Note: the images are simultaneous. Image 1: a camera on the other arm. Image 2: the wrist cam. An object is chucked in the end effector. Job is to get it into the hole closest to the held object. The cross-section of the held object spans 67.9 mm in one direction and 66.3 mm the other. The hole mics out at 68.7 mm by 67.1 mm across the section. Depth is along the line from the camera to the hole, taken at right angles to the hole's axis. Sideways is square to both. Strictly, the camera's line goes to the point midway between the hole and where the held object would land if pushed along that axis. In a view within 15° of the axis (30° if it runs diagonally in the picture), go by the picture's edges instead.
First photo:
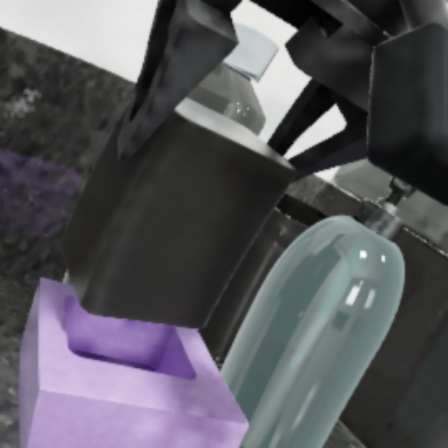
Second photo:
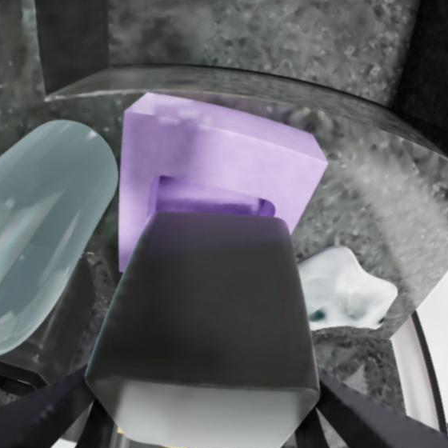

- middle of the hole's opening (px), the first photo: [127, 335]
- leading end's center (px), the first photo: [129, 285]
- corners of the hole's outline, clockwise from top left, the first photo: [64, 293], [172, 322], [200, 381], [68, 354]
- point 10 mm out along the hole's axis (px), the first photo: [134, 317]
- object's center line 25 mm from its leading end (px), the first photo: [151, 238]
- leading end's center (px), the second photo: [215, 267]
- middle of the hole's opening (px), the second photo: [203, 234]
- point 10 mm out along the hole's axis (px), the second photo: [201, 245]
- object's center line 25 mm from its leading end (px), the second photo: [212, 302]
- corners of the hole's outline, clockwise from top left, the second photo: [151, 173], [279, 203], [242, 282], [143, 261]
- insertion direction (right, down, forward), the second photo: [0.09, -0.79, 0.61]
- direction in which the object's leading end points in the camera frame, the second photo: [0.07, -0.72, 0.69]
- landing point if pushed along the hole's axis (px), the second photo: [219, 236]
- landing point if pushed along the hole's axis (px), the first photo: [111, 332]
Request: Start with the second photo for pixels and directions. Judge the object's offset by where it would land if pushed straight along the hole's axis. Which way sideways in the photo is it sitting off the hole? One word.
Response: right
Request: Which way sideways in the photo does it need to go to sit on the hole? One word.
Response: left
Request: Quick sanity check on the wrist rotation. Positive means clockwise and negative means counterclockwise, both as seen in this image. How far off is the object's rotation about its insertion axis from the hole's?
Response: -12.6°
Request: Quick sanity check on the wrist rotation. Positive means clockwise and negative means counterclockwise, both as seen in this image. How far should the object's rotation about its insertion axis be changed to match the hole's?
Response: 12.6°
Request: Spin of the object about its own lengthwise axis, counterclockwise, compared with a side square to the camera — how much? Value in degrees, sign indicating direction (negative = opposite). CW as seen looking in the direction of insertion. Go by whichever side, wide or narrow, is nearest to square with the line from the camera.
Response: 2.7
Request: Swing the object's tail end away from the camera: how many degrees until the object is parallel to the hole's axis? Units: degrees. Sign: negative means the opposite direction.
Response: 5.8
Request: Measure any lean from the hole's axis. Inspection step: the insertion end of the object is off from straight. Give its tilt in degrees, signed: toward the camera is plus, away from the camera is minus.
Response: -5.8°
